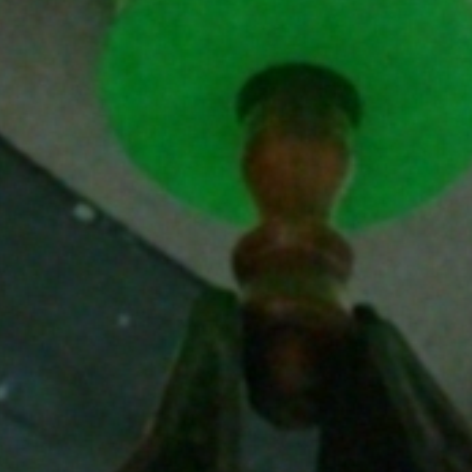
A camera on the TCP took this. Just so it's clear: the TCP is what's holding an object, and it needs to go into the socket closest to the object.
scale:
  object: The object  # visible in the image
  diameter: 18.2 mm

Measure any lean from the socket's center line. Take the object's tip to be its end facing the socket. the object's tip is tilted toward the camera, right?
no
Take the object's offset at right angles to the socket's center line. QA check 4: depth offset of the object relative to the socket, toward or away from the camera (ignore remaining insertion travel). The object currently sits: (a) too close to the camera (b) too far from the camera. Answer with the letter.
b
